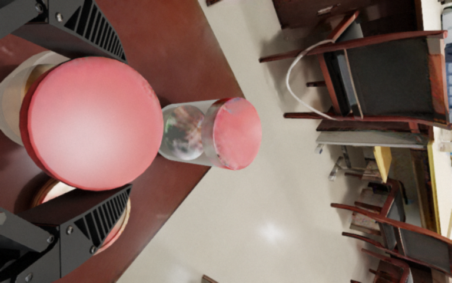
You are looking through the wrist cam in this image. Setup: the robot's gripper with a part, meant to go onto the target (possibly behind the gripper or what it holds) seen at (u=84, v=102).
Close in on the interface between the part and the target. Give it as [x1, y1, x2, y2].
[0, 0, 270, 270]
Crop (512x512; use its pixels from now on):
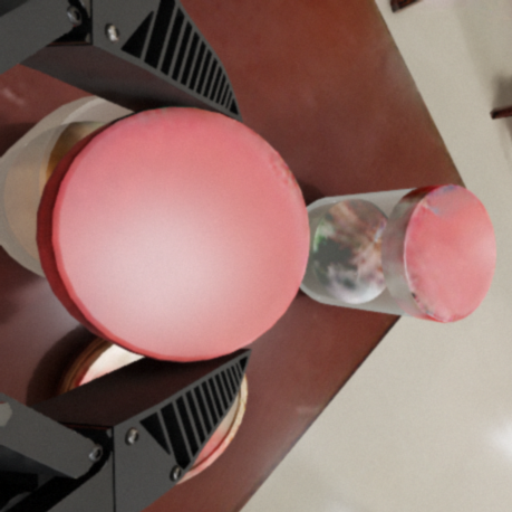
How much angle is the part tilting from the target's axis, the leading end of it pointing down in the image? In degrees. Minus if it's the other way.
-1
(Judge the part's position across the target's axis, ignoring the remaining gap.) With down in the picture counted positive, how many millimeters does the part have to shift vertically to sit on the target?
-13.7 mm
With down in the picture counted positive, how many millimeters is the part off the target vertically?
13.7 mm
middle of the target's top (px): x=160, y=193
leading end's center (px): x=181, y=235
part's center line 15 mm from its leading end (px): x=202, y=235
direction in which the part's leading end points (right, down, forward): [-0.72, -0.05, 0.69]
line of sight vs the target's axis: 18°
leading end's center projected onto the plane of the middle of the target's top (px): x=163, y=236
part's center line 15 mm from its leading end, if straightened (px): x=201, y=235
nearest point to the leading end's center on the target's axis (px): x=179, y=190
